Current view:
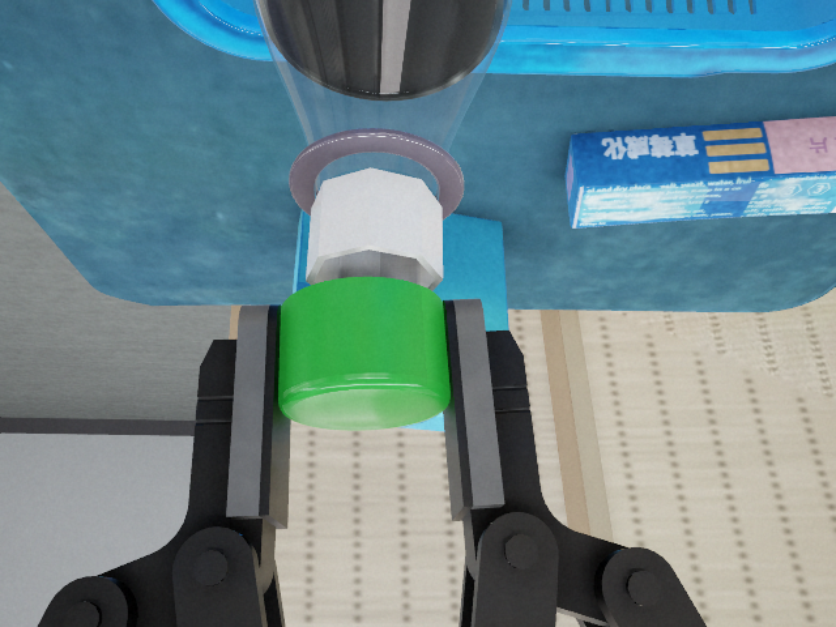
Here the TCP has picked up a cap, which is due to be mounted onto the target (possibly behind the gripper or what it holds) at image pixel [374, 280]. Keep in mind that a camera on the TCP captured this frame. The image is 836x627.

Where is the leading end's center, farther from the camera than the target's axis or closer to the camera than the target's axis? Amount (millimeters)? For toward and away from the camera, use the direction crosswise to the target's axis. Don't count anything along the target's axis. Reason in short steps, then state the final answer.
Leading end at x=362, y=313, target at x=374, y=280
Gap along the axis ≈ 4.3 mm
Pushed straight on, it lands at x=363, y=292
Its miss has a component of 13.1 px farther from the camera
Scale that way ≈ 2.44 px/mm
Offset = 13.1 / 2.44 = 5.4 mm
=> Farther, 5.4 mm

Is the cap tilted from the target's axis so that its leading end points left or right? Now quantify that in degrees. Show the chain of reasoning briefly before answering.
Leading end at x=362, y=313
10 mm back along its center line: x=364, y=363
If it were straight, that would be at x=361, y=362
The difference has a component of 3.3 px right
At about 5.49 px/mm, that's 3.3 / 5.49 = 0.6 mm
Its tail end leans asin(0.6 / 10) = 3° that way, so its leading end points left
=> Left, 3°

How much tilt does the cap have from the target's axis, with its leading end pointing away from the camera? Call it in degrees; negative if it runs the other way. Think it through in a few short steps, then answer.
Leading end at x=362, y=313
10 mm back along its center line: x=364, y=363
If it were straight, that would be at x=361, y=362
The difference has a component of 0.4 px farther from the camera
At about 1.96 px/mm, that's 0.4 / 1.96 = 0.2 mm
Its tail end leans asin(0.2 / 10) = 1° that way, so its leading end points closer to the camera
=> -1

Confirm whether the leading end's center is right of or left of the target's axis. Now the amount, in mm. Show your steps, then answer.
Leading end at x=362, y=313, target at x=374, y=280
Gap along the axis ≈ 4.3 mm
Pushed straight on, it lands at x=363, y=292
Its miss has a component of 10.1 px left
Scale that way ≈ 5.34 px/mm
Offset = 10.1 / 5.34 = 1.9 mm
=> Left, 1.9 mm
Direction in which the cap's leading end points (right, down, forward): [-0.06, -0.91, 0.40]
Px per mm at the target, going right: 5.4
